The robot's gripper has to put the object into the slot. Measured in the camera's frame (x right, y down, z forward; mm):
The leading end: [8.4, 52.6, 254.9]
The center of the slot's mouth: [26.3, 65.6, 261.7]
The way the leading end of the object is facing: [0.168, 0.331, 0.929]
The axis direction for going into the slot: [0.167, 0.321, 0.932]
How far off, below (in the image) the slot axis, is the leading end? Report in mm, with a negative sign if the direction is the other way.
-10.0
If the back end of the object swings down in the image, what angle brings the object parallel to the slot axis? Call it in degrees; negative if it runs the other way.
1
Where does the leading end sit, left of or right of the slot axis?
Left
